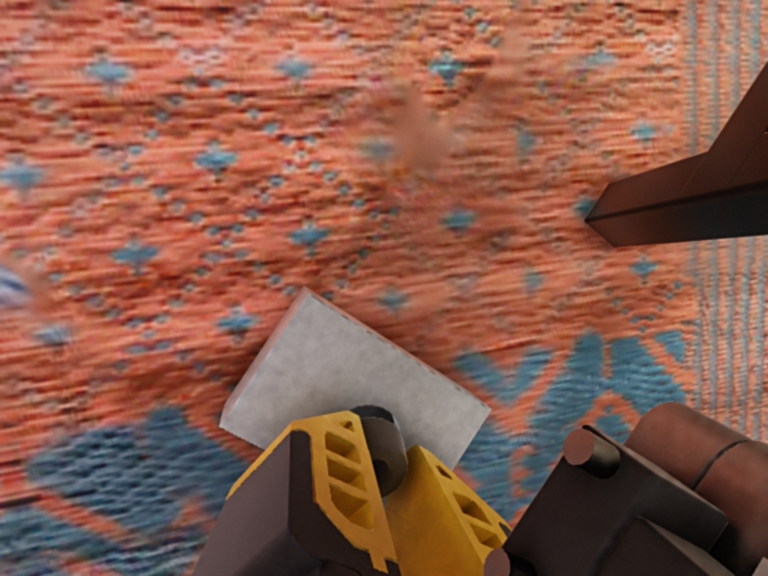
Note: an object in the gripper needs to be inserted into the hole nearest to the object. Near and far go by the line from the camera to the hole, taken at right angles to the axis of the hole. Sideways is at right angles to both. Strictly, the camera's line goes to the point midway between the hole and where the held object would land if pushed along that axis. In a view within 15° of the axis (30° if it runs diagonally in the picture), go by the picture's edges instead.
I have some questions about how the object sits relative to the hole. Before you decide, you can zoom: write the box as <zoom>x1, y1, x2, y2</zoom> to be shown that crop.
<zoom>290, 360, 440, 510</zoom>
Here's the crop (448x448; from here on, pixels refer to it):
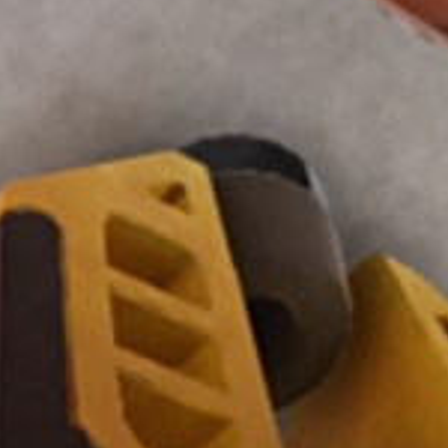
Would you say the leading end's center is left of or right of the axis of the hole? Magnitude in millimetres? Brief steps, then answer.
Leading end at (228, 255), hole at (224, 240)
Gap along the axis ≈ 3.8 mm
Pushed straight in, it lands at (221, 241)
Its miss has a component of 2.9 px left
Scale that way ≈ 8.53 px/mm
Offset = 2.9 / 8.53 = 0.3 mm
Final answer: 0.3 mm left
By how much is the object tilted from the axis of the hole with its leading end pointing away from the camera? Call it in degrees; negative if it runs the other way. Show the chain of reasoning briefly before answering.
If it were straight, the object would be seen about 29° from end-on
It's seen about 43° from end-on
Its rear end leans 43 - 29 = 14° farther from the camera, so its leading end points closer to the camera
Final answer: -14
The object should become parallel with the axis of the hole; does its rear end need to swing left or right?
right
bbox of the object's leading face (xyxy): [119, 166, 333, 340]
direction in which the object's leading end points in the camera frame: [-0.21, -0.38, 0.90]
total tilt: 15°
